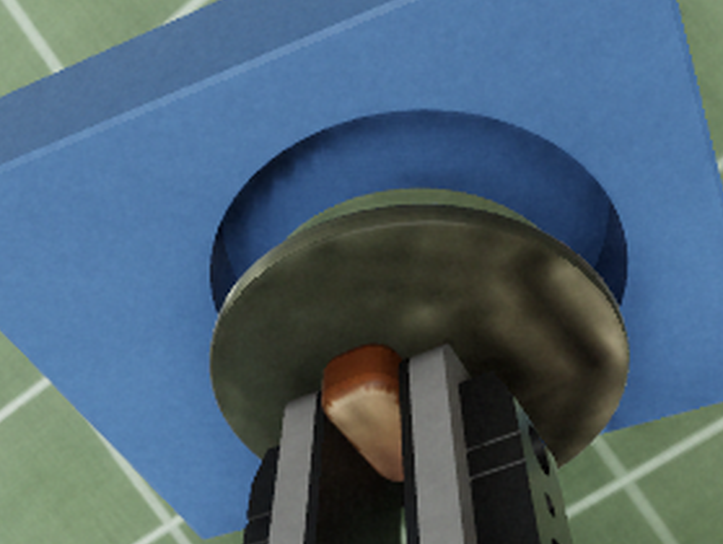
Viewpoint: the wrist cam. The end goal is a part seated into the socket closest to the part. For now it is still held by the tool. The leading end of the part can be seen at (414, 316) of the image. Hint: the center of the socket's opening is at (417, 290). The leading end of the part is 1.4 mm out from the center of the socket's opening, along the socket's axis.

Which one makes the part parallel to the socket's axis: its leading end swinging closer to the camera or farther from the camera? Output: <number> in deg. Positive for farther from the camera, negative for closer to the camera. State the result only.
0
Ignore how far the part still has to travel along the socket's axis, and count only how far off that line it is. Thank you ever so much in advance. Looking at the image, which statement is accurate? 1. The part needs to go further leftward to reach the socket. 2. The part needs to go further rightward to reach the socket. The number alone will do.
2
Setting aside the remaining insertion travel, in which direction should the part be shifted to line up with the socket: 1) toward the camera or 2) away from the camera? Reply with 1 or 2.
1
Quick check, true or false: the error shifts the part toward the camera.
False
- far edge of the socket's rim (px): (425, 425)
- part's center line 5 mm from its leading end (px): (415, 339)
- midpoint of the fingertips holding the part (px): (399, 449)
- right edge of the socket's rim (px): (627, 278)
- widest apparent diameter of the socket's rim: 418 px
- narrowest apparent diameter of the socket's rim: 314 px
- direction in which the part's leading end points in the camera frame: [0.02, -0.61, 0.79]
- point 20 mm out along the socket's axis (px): (423, 389)
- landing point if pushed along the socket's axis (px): (414, 310)
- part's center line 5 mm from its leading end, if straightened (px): (416, 339)
